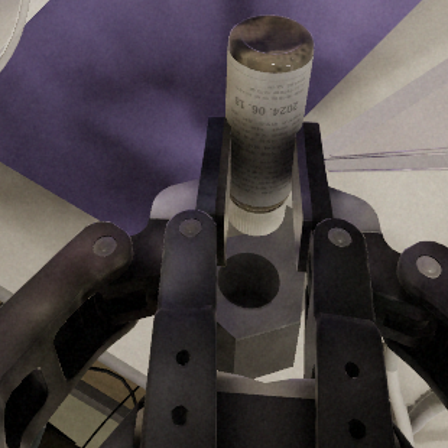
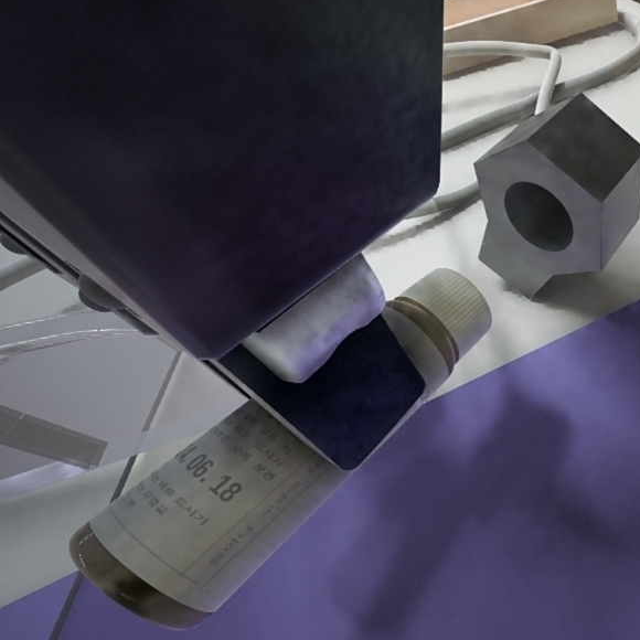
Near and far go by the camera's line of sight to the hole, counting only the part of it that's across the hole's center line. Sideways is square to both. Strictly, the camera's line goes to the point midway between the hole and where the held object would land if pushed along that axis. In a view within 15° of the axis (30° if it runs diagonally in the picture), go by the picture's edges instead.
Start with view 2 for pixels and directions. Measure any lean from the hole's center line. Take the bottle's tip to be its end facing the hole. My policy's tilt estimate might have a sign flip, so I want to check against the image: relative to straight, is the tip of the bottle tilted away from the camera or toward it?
The tip is tilted away from the camera.

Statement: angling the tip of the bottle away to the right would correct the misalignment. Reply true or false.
false

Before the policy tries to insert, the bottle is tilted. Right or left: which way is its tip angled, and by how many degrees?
Right, 5.3 degrees
